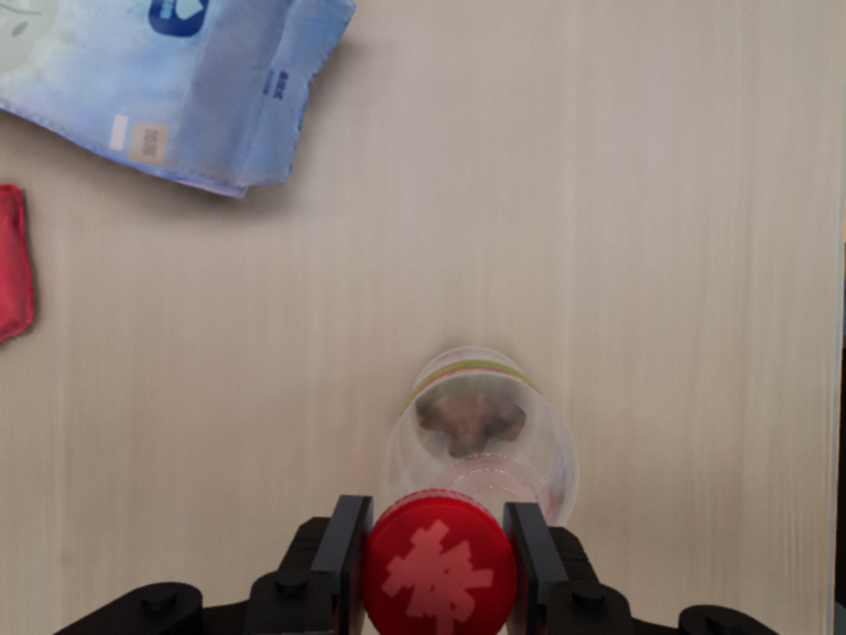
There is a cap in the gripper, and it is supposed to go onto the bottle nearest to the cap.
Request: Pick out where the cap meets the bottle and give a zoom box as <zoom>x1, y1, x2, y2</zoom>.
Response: <zoom>180, 235, 580, 635</zoom>
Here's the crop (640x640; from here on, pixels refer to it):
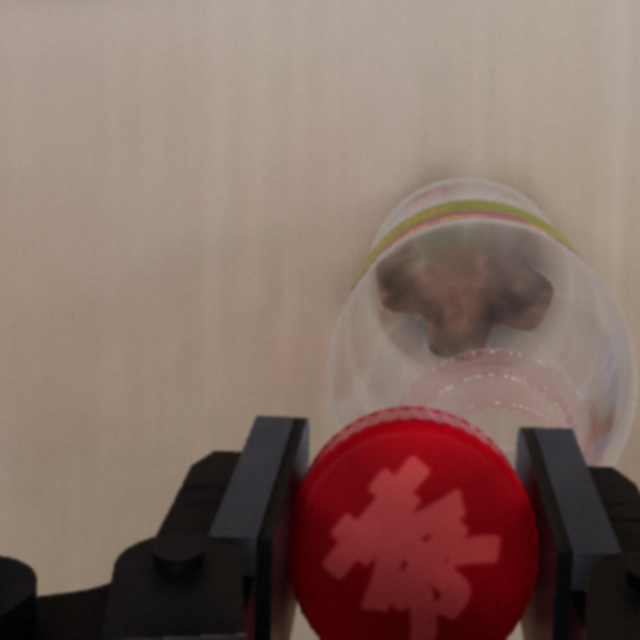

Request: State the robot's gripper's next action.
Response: Swing the cap's rear end 3° left and 10° away from the camera, pivoting on its leading end. Shift the cap 11.6 mm right and 0.6 mm away from the camera. Then slide it straight on.

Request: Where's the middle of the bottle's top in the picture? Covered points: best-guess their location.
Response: (498,489)

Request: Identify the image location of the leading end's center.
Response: (410,524)

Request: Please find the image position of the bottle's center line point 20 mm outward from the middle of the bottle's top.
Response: (505,545)

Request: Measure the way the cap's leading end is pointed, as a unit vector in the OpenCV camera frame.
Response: [0.01, 0.15, 0.99]

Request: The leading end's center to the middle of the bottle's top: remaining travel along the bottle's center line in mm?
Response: 15.0 mm

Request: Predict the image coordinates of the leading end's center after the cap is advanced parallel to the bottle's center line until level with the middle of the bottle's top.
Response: (414,485)
